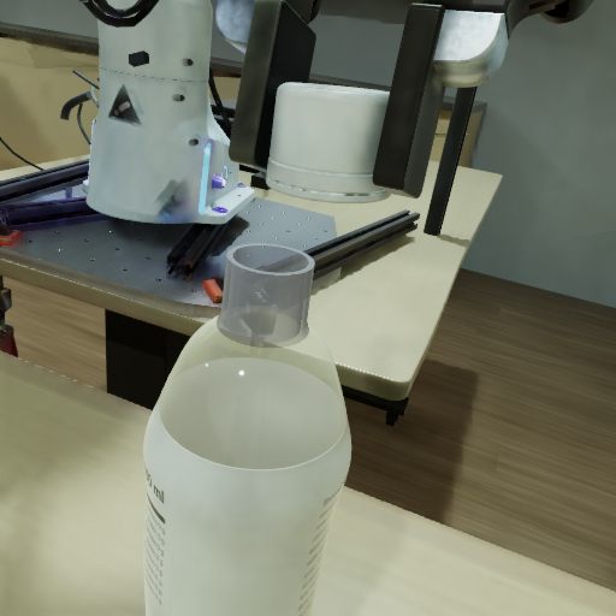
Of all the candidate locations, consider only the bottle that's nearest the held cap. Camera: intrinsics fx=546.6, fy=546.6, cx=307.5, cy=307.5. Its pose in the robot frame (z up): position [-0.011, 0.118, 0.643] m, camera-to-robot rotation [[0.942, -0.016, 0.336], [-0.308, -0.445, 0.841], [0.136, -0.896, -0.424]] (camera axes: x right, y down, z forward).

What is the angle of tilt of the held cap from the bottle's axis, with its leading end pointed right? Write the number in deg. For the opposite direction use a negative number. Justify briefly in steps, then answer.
Leading end at (328, 188)
20 mm back along its center line: (337, 105)
If it were straight, that would be at (341, 105)
The difference has a component of 4.0 px left
At about 4.21 px/mm, that's 4.0 / 4.21 = 1.0 mm
Its top leans asin(1.0 / 20) = 3° that way, so its leading end points right
Answer: 3

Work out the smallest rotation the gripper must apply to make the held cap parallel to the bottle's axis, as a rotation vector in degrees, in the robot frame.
[1, 2, 0]

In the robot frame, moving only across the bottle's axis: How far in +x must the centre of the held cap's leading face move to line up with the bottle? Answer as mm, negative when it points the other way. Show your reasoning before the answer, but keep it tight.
Move right ≈ -12.6 mm, along [0.94, -0.33, 0.00]
Move away from the camera ≈ 6.4 mm, along [0.33, 0.94, 0.00]
x: -12.6 × 0.94 + 6.4 × 0.33 = -9.7 mm
Answer: -9.7

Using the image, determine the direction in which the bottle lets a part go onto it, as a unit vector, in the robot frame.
[0.00, 0.00, -1.00]

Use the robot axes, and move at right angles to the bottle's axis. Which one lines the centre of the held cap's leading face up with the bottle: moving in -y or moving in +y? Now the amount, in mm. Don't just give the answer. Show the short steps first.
Move right ≈ -12.6 mm, along [0.94, -0.33, 0.00]
Move away from the camera ≈ 6.4 mm, along [0.33, 0.94, 0.00]
y: -12.6 × -0.33 + 6.4 × 0.94 = 10.2 mm
Answer: +y, 10.2 mm

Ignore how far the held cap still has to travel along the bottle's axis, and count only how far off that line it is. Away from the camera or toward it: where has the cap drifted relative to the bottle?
Toward it

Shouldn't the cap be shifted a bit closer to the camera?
No

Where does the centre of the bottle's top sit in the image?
(271, 257)

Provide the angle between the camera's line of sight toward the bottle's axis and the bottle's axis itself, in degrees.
70 degrees

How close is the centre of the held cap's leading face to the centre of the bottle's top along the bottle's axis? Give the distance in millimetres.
22.9 mm

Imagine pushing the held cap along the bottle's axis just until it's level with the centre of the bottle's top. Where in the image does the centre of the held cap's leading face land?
(315, 272)
